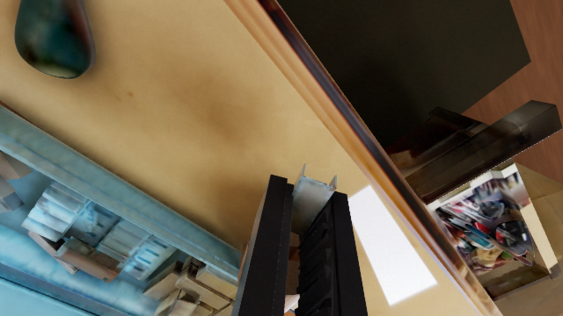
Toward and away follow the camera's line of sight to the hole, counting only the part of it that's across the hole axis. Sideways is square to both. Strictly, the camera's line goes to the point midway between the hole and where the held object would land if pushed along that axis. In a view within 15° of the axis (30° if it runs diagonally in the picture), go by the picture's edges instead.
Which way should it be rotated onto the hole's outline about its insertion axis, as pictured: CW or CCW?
CCW
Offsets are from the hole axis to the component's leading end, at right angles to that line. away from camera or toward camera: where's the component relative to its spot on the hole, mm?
away from camera, 1.5 mm
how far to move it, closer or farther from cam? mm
closer, 1.5 mm
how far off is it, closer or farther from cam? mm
farther, 1.5 mm
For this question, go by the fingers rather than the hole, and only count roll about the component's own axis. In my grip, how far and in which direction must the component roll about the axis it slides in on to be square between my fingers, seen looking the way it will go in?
7° counterclockwise
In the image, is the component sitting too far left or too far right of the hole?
Left
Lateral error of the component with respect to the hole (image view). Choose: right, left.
Left
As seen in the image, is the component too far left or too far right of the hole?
Too far left
